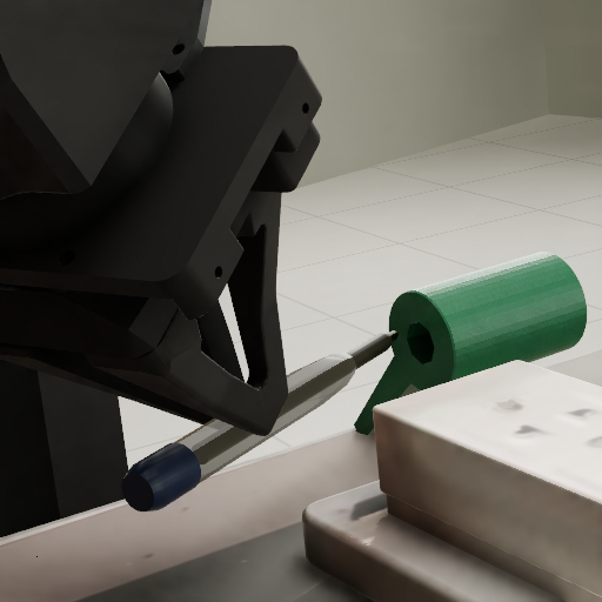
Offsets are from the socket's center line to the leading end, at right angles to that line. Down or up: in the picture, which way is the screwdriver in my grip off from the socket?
up
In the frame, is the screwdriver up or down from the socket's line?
It's up from the line in the frame.
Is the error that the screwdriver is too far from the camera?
Yes
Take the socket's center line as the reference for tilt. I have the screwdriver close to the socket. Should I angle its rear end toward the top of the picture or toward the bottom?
Top
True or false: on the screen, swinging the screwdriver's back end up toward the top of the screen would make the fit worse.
False
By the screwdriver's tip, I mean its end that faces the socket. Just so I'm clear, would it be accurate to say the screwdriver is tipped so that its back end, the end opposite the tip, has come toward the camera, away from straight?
Yes
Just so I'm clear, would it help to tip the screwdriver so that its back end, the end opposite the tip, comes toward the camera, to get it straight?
No
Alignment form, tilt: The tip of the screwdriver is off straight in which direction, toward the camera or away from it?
The tip is off straight by 21° away from the camera.
